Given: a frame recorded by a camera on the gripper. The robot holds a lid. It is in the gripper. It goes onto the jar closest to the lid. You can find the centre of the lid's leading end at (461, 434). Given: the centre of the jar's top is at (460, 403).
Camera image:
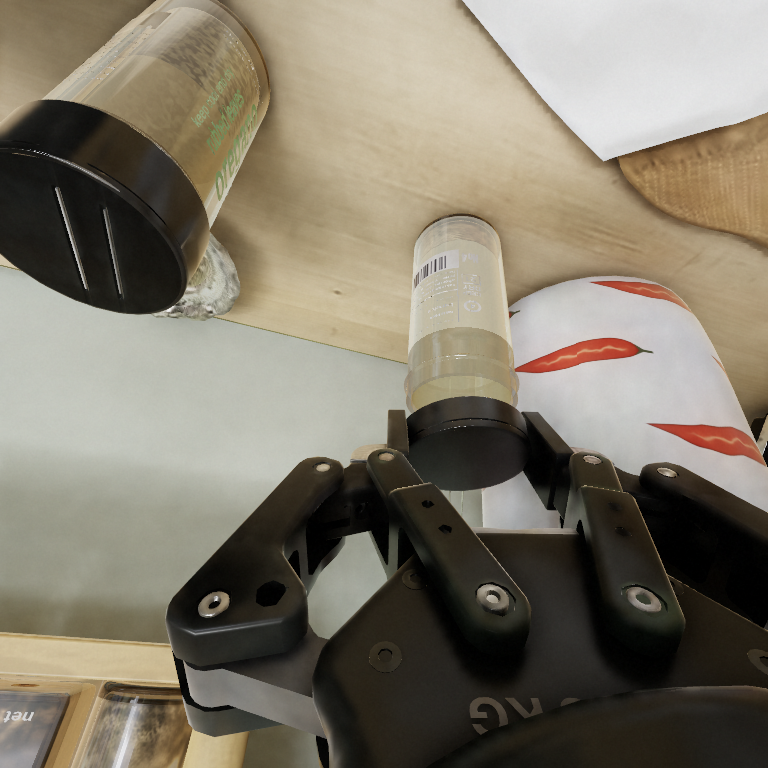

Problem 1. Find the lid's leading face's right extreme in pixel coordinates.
(525, 429)
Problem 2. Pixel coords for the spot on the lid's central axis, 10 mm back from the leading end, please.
(464, 456)
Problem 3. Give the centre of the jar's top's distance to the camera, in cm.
17.0 cm
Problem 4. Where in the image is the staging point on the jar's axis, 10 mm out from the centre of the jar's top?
(461, 425)
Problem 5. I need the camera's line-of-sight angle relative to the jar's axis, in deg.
59.8 degrees
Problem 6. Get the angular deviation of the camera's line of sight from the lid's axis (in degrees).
57.3 degrees
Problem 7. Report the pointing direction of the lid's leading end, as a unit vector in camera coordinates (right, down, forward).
[0.01, -0.76, 0.65]
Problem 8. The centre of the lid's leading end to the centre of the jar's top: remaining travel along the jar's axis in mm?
12.5 mm
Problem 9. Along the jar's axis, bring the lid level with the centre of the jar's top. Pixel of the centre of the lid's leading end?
(460, 407)
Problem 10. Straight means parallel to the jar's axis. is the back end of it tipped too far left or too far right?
right
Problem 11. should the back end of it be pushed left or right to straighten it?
left
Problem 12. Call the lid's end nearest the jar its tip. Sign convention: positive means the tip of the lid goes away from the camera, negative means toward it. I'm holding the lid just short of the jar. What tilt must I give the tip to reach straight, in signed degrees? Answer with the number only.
-7.0
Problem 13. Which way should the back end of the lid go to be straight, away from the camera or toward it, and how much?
Away from the camera, 7.0 degrees.
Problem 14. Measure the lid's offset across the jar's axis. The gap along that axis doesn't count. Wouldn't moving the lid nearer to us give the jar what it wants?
Yes
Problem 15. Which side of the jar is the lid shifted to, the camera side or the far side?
The far side, 3.4 mm.
